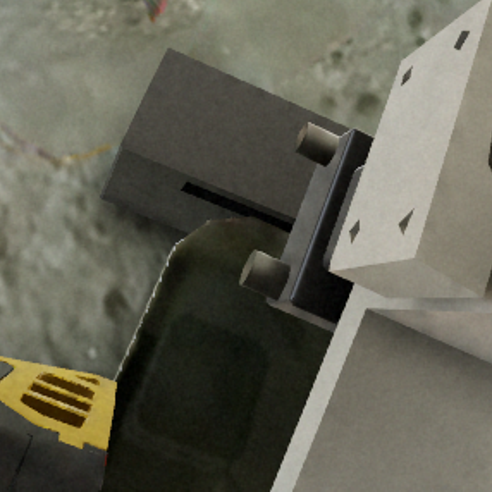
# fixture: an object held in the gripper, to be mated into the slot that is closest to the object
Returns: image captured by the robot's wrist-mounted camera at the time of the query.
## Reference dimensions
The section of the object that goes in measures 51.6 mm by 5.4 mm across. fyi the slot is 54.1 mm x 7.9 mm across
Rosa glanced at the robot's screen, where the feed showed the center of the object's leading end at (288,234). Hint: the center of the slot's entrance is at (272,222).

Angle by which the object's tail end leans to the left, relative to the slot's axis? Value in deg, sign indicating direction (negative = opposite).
1
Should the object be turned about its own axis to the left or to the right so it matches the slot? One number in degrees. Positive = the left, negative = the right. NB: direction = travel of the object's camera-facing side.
0
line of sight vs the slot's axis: 70 degrees
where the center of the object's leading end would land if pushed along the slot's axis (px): (290,227)
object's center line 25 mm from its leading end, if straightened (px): (262,325)
